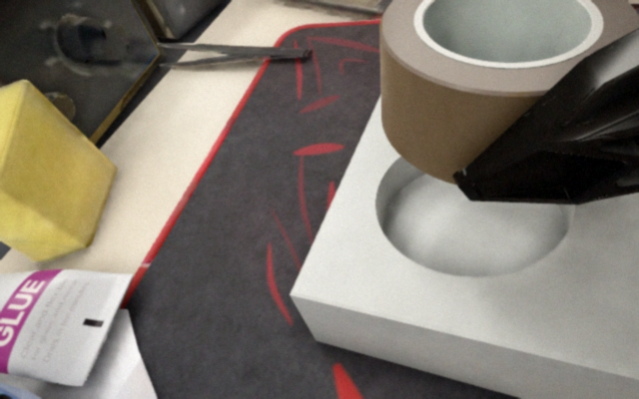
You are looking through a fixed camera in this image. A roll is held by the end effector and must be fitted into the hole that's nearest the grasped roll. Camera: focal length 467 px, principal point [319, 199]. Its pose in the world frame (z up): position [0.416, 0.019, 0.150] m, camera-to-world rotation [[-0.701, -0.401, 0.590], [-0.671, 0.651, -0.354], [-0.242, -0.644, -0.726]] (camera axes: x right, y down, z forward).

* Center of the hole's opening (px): [469, 195]
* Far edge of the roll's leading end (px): [484, 57]
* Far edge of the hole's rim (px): [470, 131]
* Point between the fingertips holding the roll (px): [435, 107]
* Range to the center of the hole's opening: 14.1 cm

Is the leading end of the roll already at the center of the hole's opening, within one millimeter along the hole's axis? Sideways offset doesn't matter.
No
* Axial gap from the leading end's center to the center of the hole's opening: 29.9 mm
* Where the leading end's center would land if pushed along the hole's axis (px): [483, 196]
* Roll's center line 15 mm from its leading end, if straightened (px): [486, 61]
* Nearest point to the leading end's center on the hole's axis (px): [467, 114]

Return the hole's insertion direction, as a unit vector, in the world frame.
[0.00, 0.00, -1.00]

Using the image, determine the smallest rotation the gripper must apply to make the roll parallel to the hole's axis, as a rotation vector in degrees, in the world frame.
[-5, 6, 0]

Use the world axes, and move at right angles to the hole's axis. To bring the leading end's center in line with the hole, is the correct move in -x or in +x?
+x

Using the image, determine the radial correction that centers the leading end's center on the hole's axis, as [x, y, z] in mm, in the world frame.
[3.7, 1.7, 0.0]

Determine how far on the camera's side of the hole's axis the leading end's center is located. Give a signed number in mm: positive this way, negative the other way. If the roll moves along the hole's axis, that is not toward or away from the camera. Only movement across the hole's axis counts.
0.5
